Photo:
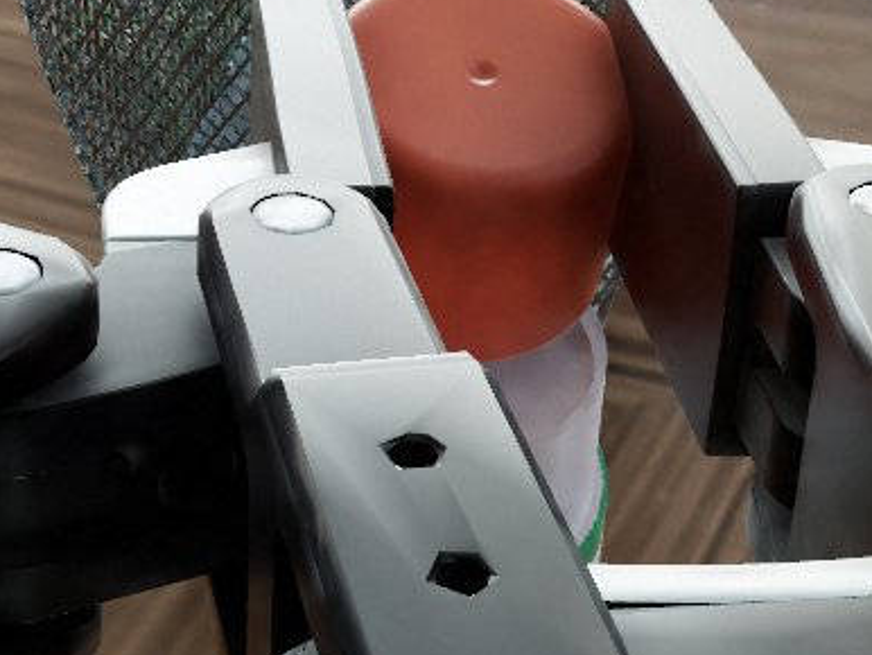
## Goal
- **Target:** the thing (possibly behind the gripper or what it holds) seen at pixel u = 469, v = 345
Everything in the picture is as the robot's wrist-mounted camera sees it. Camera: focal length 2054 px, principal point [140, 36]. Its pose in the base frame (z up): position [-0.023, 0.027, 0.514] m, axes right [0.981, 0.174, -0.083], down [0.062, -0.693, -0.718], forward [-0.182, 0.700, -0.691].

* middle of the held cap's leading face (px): [450, 241]
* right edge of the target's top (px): [608, 353]
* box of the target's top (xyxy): [335, 242, 607, 458]
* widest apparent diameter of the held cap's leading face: 304 px
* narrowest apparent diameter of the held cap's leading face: 231 px
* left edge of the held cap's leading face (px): [300, 224]
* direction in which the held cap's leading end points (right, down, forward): [-0.01, 0.70, 0.71]
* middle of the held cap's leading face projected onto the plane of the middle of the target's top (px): [449, 279]
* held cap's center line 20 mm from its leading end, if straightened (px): [455, 80]

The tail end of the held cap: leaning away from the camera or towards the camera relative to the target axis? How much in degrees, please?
towards, 0.8°

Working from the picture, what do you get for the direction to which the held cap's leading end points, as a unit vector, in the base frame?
[-0.10, 0.01, -1.00]

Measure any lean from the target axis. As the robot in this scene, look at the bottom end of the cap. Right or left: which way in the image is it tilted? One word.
left

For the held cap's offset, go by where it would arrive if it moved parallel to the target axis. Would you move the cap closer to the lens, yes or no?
Yes

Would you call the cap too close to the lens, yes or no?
No

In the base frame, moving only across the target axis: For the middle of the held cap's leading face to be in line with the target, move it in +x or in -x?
+x
